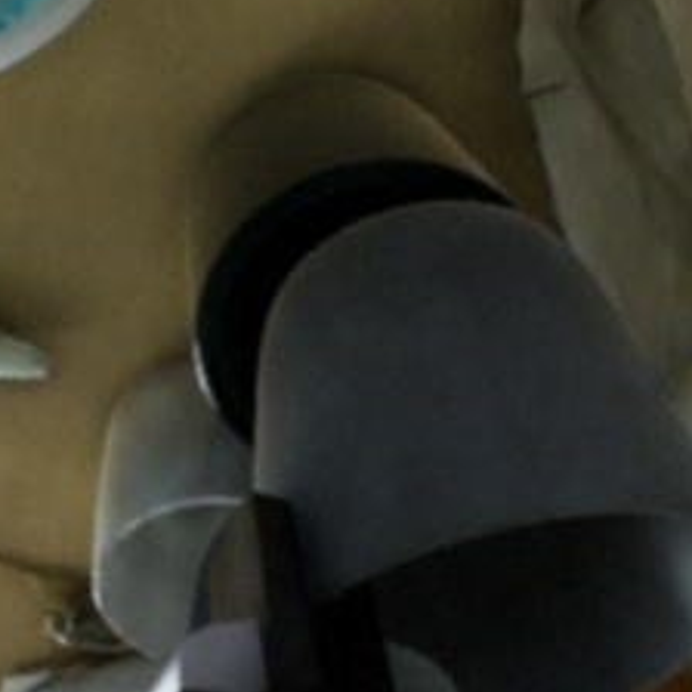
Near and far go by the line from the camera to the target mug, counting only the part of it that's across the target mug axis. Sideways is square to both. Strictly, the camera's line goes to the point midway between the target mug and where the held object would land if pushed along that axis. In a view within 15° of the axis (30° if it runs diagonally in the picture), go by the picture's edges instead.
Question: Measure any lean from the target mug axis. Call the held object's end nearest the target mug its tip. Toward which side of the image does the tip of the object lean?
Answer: Right

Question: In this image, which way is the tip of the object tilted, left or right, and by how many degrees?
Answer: Right, 9 degrees

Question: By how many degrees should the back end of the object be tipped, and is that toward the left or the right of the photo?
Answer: 9°, toward the right.

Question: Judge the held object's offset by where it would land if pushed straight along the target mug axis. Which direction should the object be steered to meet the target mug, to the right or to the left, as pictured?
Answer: It should be steered to the left.

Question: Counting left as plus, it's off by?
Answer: -10.7 mm

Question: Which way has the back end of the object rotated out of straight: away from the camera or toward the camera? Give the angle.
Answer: Away from the camera, 11°

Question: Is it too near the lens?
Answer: Yes
